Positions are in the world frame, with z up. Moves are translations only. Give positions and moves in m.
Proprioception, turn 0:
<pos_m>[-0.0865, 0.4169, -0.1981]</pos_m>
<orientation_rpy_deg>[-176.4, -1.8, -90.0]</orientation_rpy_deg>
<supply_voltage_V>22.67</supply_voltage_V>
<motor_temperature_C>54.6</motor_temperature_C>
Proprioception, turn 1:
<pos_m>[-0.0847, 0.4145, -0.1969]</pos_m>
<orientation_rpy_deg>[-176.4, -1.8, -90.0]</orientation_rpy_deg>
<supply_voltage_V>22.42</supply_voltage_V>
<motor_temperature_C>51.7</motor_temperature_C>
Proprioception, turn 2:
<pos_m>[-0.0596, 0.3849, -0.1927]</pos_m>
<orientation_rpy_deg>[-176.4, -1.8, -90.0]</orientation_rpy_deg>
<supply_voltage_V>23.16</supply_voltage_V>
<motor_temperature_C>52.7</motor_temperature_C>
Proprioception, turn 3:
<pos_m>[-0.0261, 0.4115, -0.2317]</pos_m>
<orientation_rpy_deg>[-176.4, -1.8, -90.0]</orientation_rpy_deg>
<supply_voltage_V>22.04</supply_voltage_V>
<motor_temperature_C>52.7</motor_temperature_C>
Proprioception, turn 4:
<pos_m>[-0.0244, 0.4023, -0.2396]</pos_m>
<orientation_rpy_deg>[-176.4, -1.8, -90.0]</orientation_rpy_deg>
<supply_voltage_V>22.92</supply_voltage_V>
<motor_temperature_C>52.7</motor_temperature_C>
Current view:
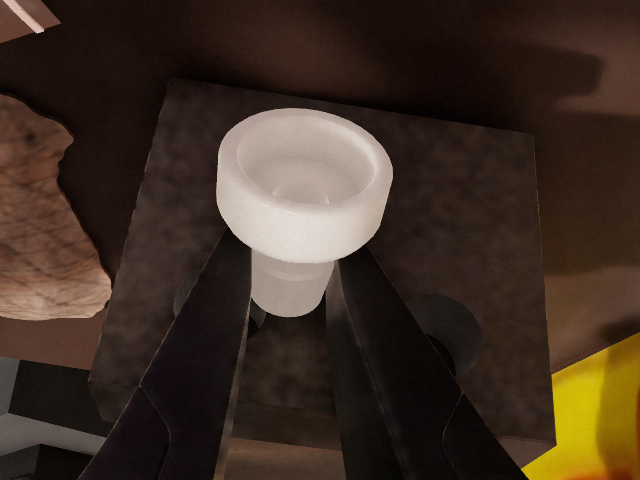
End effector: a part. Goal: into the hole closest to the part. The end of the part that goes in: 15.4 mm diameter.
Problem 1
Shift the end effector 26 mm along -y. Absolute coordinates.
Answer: [-0.0244, 0.3763, -0.2396]

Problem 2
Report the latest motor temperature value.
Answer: 52.7 C

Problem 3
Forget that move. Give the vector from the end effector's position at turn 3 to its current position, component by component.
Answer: [0.0017, -0.0092, -0.0079]
